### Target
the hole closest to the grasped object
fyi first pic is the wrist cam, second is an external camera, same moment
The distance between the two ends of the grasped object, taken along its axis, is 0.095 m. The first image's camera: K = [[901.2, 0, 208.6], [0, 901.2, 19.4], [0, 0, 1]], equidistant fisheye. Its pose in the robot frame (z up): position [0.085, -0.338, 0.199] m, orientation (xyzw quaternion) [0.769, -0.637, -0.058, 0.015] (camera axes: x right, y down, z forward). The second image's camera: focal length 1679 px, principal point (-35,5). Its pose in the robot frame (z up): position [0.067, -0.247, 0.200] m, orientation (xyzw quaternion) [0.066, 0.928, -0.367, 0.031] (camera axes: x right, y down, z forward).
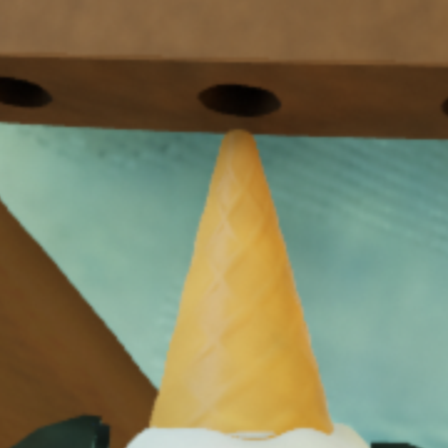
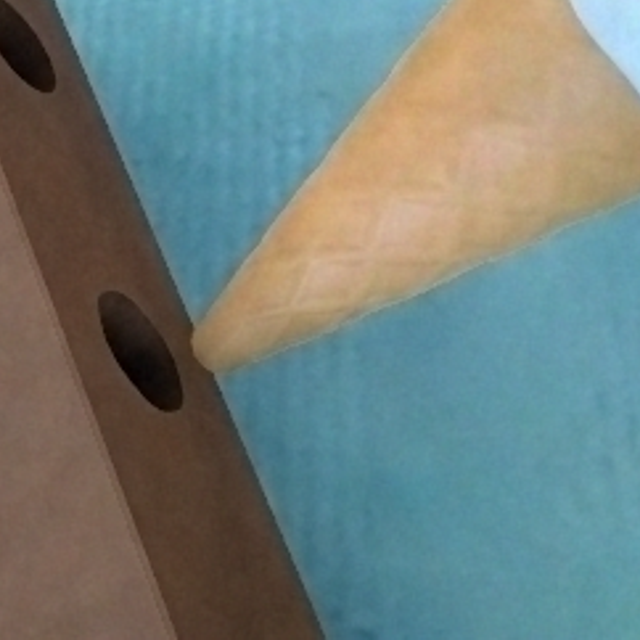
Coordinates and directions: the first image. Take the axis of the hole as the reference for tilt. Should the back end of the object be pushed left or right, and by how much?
Left, 6°

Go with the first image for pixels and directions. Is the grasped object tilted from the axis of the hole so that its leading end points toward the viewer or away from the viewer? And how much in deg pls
3 deg away

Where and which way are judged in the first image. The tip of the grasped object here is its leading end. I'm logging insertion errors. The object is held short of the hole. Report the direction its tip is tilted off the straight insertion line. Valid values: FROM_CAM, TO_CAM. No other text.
FROM_CAM

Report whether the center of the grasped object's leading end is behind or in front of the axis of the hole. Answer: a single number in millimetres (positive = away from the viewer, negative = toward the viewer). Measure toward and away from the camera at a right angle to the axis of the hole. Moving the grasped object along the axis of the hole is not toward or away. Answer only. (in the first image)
8

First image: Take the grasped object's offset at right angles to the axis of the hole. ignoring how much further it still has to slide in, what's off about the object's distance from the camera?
it's too far

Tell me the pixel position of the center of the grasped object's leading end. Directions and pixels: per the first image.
(238,131)

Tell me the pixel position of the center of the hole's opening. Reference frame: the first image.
(239,101)

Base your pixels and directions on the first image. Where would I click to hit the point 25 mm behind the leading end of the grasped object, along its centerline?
(239,268)

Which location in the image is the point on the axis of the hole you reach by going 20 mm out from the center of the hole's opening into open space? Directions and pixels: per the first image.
(228,214)

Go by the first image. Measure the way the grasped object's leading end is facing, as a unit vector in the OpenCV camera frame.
[0.00, -0.86, 0.51]

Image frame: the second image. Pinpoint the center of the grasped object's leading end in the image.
(200,360)

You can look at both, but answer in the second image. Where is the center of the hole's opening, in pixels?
(141,350)

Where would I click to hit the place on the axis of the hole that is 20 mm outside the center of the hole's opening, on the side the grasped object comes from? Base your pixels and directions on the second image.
(300,252)

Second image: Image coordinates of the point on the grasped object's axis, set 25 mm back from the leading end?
(384,216)

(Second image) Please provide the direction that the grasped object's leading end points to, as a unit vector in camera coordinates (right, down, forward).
[-0.70, 0.64, 0.31]

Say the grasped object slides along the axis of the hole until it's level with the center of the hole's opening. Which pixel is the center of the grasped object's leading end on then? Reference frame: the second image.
(180,371)

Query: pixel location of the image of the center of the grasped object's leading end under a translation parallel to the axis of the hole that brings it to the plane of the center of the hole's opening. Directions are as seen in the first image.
(239,117)

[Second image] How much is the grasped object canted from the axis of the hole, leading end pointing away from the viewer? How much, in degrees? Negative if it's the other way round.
-1
